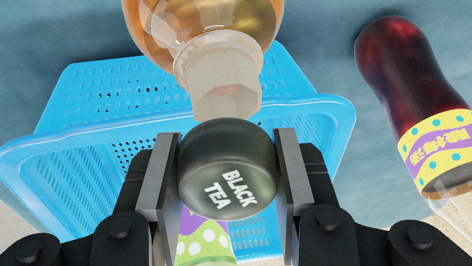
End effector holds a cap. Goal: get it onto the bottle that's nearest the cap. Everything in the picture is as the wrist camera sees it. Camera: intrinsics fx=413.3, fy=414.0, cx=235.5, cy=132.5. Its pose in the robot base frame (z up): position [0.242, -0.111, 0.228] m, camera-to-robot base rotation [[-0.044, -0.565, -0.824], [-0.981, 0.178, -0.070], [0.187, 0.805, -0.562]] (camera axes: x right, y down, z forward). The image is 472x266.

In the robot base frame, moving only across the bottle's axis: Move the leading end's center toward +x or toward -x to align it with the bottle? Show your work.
Move to the right ≈ 3.5 mm, along [0.06, -1.00, 0.00]
Move further from the camera ≈ -4.6 mm, along [-1.00, -0.06, 0.00]
x: 3.5 × 0.06 + -4.6 × -1.0 = 4.8 mm
Answer: +x

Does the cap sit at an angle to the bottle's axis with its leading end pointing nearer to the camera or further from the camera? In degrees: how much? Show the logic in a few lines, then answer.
Leading end at (226, 153)
10 mm back along its center line: (227, 176)
If it were straight, that would be at (232, 180)
The difference has a component of 3.9 px nearer to the camera
At about 1.58 px/mm, that's 3.9 / 1.58 = 2.5 mm
Its rear end leans asin(2.5 / 10) = 14° that way, so its leading end points further from the camera
Answer: Further, 14°

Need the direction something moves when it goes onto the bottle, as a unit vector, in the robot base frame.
[0.00, 0.00, -1.00]

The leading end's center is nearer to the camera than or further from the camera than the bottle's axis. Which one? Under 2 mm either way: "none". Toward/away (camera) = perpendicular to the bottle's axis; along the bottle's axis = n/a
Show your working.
Leading end at (226, 153), bottle at (227, 105)
Gap along the axis ≈ 15.0 mm
Pushed straight on, it lands at (219, 116)
Its miss has a component of 8.5 px further from the camera
Scale that way ≈ 1.84 px/mm
Offset = 8.5 / 1.84 = 4.6 mm
Answer: Further

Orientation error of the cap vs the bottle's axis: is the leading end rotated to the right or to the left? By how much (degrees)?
Right, 7°

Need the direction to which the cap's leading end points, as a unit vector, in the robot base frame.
[-0.24, -0.14, -0.96]

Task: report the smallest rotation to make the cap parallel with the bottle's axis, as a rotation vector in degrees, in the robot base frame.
[8, -14, 0]

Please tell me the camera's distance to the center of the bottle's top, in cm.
13.6 cm

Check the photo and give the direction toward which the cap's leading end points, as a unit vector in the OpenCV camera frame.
[-0.03, -0.67, 0.75]

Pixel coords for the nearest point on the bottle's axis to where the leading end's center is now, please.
(236, 143)

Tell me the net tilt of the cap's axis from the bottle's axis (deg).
16°
